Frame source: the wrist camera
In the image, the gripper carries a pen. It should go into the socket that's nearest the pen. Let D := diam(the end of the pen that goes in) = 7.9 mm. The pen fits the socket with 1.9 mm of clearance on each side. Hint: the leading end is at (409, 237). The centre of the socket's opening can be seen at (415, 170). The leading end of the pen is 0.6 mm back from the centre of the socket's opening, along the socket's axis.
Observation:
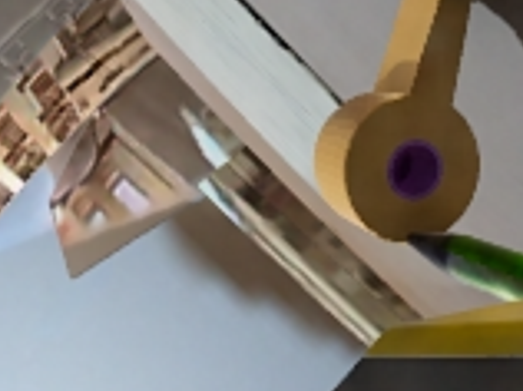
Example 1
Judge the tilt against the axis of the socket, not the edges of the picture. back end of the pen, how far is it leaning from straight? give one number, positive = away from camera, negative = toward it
+5°
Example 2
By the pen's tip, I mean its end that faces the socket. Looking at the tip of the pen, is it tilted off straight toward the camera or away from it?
Toward
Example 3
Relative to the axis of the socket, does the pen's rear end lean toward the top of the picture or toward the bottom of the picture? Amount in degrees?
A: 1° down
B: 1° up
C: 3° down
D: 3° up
D
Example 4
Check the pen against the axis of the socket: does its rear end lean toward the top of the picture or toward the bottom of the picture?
Up
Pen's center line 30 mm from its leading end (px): (485, 265)
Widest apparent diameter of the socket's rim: 51 px
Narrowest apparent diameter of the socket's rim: 45 px
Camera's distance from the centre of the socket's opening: 15.7 cm
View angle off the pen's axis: 32°
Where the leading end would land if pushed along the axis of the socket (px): (408, 237)
